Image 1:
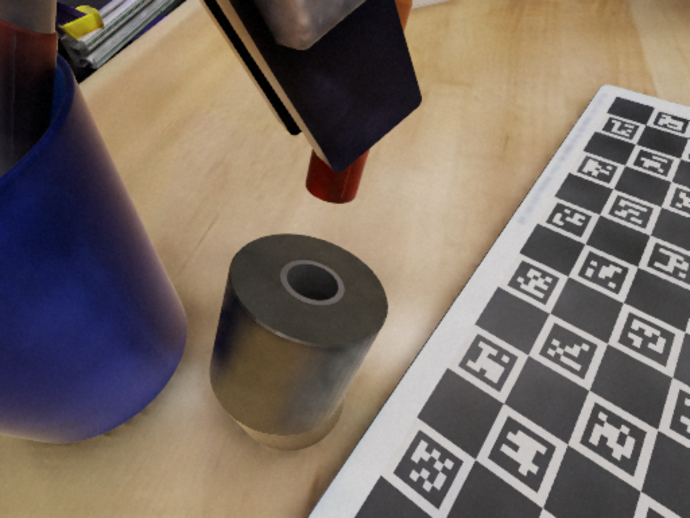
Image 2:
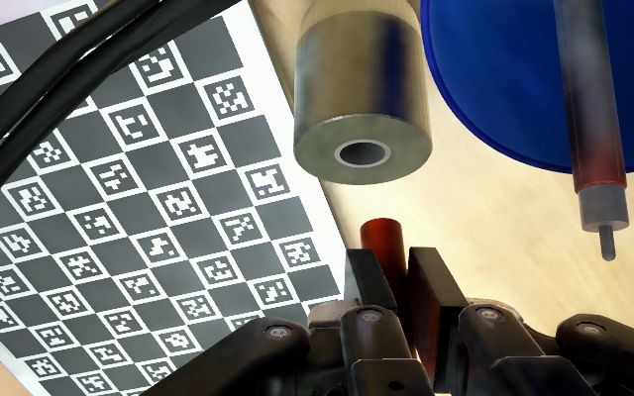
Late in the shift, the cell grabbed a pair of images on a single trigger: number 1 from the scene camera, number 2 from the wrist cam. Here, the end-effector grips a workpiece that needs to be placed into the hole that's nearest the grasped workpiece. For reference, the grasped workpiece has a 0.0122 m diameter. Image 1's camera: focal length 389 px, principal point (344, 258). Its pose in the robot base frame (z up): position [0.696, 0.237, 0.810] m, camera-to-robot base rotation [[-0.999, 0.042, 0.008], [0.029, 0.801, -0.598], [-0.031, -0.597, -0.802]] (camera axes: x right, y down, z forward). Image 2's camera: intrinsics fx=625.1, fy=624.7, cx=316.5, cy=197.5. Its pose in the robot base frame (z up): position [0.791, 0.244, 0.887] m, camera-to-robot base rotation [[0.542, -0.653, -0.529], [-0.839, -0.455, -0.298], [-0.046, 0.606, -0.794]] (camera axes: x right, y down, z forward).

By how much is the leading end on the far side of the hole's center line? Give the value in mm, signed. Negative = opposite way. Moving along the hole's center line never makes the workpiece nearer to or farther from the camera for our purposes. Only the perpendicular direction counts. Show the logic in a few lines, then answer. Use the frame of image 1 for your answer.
Image 1: leading end at (330, 191), hole at (313, 281)
Image 2: leading end at (380, 226), hole at (362, 154)
Let g be the gap along the axis, d the offset away from image 1's camera, and s the offset to the right in image 1
s ≈ -3.4 mm
In image 1 it looks 21.1 mm out along the axis: 0.78 g + 0.62 d + 0.01 s = 21.1
In image 2 it looks 4.5 mm across the axis (right is positive): 0.66 d - 0.75 s = 4.5
Solving: g = 24.7 mm, d = 3.0 mm
Final answer: +3.0

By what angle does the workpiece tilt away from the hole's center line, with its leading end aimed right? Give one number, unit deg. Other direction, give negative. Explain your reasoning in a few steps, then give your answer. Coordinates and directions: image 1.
Leading end at (330, 191)
10 mm back along its center line: (340, 151)
If it were straight, that would be at (343, 151)
The difference has a component of 3.5 px left
At about 4.58 px/mm, that's 3.5 / 4.58 = 0.8 mm
Its rear end leans asin(0.8 / 10) = 5° that way, so its leading end points right
Final answer: +5

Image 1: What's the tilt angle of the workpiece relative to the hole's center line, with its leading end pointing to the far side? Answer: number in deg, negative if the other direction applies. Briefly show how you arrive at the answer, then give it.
Leading end at (330, 191)
10 mm back along its center line: (340, 151)
If it were straight, that would be at (343, 151)
The difference has a component of 0.4 px to the near side
At about 1.56 px/mm, that's 0.4 / 1.56 = 0.3 mm
Its rear end leans asin(0.3 / 10) = 2° that way, so its leading end points to the far side
Final answer: +2
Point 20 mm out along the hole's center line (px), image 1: (336, 218)
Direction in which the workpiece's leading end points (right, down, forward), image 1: [-0.24, 0.78, 0.58]
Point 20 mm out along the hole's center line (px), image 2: (364, 212)
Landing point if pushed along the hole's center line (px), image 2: (377, 153)
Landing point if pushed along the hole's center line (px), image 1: (303, 270)

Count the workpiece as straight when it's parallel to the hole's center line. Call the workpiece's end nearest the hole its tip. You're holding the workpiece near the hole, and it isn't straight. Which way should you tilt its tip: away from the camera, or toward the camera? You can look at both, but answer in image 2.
toward
